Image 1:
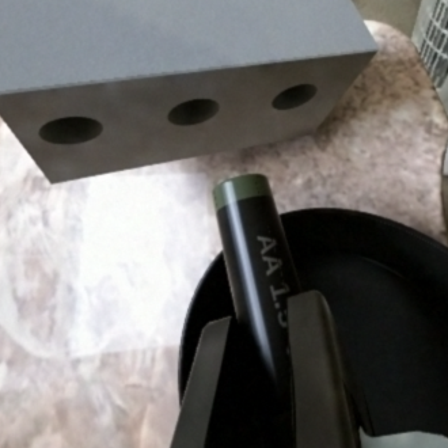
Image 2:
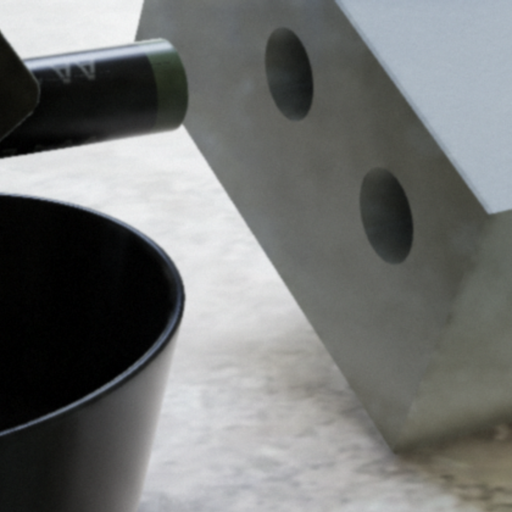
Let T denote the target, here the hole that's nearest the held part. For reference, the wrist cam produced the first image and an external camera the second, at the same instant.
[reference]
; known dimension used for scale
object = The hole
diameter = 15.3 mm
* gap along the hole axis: 24.8 mm
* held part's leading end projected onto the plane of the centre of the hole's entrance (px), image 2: (315, 56)
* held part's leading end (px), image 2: (175, 83)

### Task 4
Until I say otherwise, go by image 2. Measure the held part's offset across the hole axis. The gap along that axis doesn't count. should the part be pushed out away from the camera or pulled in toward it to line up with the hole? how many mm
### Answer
pushed out away from the camera, 9.6 mm

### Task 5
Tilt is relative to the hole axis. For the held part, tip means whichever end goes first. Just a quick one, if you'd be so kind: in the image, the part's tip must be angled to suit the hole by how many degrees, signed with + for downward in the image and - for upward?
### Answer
-2°
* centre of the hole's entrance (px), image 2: (288, 74)
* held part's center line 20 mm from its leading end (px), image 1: (260, 268)

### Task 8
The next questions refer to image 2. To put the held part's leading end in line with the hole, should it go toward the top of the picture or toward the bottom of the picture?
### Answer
down

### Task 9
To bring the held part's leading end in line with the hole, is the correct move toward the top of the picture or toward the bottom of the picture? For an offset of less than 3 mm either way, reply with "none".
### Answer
none
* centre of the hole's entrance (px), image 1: (193, 112)
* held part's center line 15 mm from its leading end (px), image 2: (86, 96)
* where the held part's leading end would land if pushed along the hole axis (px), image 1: (214, 95)
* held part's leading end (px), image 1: (238, 180)
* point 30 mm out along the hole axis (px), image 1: (218, 215)
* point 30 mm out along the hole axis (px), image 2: (121, 107)
